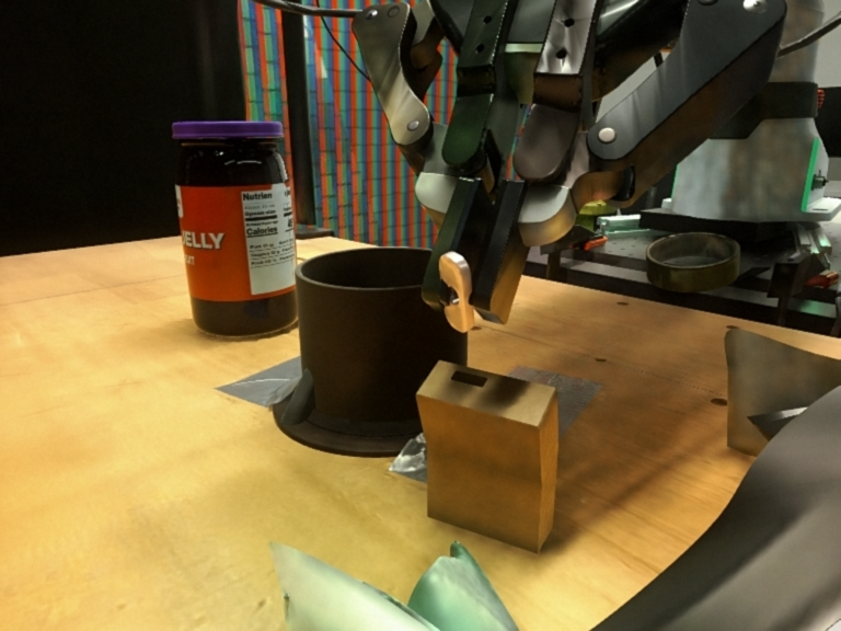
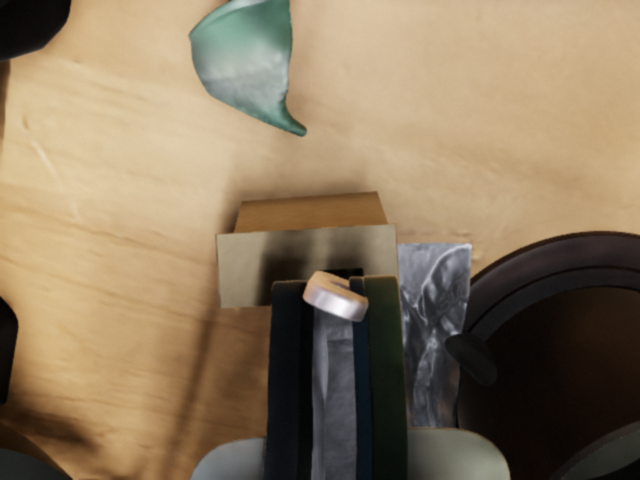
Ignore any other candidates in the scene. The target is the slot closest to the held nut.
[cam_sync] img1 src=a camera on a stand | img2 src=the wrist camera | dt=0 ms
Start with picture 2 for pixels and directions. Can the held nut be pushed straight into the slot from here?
No. Turn the held nut 25° counterclockwise, as seen from its back end. Then slide it straight in.

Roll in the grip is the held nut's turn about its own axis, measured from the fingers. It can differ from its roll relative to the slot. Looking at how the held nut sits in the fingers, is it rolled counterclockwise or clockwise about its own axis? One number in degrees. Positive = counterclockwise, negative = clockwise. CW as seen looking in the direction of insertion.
-25
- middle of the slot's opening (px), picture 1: (468, 378)
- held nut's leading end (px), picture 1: (460, 327)
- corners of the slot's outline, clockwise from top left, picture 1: (455, 370), (488, 378), (482, 387), (449, 379)
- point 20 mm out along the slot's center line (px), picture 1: (461, 327)
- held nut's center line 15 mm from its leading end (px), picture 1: (456, 284)
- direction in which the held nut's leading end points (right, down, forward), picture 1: [0.12, 0.80, 0.59]
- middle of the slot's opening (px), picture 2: (338, 279)
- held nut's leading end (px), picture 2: (339, 286)
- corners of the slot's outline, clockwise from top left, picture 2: (312, 270), (364, 267), (365, 288), (313, 290)
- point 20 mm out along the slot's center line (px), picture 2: (338, 288)
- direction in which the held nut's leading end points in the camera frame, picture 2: [0.05, -0.04, 1.00]
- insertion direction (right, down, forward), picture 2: [0.04, -0.02, 1.00]
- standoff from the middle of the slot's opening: 20.2 mm
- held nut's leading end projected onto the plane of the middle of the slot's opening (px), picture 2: (339, 277)
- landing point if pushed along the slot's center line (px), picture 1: (467, 379)
